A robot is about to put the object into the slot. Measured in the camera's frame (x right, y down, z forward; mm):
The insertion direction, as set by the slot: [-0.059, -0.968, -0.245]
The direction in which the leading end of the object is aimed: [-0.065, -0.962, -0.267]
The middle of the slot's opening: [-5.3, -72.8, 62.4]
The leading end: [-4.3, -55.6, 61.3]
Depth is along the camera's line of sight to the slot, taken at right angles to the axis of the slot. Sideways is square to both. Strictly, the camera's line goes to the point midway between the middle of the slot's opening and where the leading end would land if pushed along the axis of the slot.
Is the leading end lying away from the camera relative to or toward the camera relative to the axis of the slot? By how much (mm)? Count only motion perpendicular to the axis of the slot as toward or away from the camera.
Toward, 5.3 mm
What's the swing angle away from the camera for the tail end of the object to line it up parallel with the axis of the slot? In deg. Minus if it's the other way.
-1.3
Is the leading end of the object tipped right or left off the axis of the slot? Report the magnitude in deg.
Left, 0.4 degrees
